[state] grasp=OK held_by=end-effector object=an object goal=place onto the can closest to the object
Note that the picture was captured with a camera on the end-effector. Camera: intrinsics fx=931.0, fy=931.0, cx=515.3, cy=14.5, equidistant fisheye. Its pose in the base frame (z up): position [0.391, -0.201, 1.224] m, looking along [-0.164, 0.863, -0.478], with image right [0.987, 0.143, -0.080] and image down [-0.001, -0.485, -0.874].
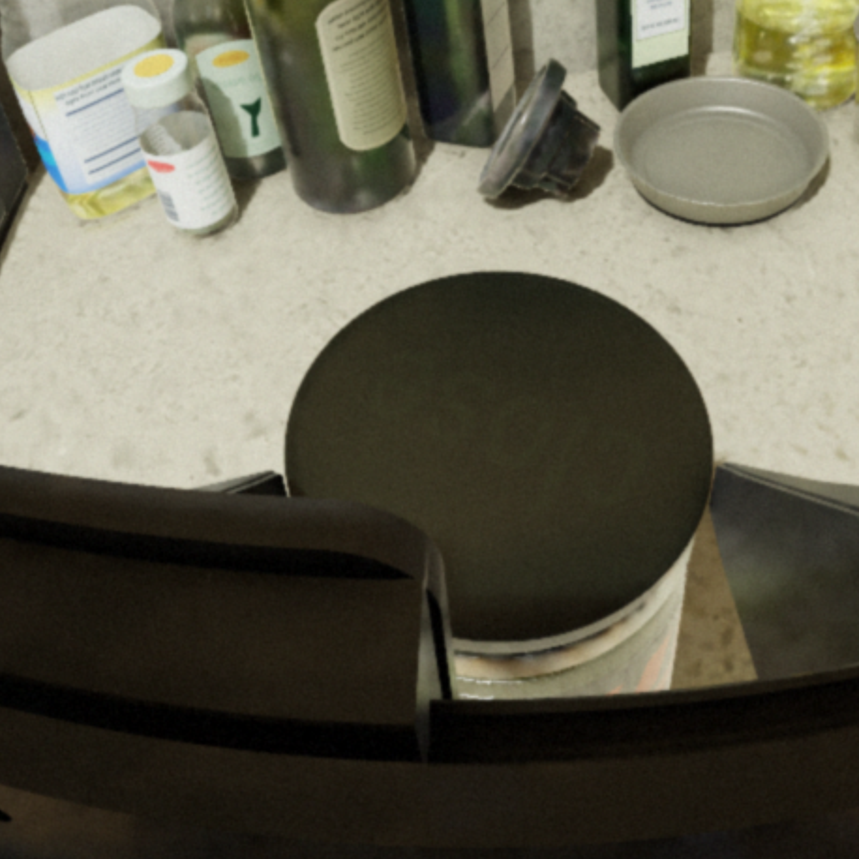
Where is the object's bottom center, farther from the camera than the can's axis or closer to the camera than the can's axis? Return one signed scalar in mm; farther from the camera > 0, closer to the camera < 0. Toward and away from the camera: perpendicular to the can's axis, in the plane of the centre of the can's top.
1.5

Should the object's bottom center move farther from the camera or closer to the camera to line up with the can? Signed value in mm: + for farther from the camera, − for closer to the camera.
-1.5

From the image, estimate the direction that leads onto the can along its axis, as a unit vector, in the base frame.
[0.00, 0.00, -1.00]

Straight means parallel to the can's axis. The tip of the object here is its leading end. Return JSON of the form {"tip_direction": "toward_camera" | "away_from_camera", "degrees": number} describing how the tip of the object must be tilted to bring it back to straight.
{"tip_direction": "toward_camera", "degrees": 8}

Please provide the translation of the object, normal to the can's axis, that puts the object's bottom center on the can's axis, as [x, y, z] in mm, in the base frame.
[0.0, -1.6, 0.0]

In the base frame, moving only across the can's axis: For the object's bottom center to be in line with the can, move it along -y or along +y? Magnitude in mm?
-y, 1.6 mm

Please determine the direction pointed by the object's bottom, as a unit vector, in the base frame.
[-0.11, 0.12, -0.99]
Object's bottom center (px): [498, 456]
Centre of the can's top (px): [501, 486]
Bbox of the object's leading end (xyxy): [291, 294, 706, 652]
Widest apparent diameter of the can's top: 387 px
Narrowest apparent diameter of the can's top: 312 px
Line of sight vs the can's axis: 33°
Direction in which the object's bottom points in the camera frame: [-0.01, 0.81, 0.59]
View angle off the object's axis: 26°
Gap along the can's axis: 8.1 mm
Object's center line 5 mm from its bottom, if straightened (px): [496, 441]
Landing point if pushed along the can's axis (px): [502, 479]
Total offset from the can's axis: 1.6 mm
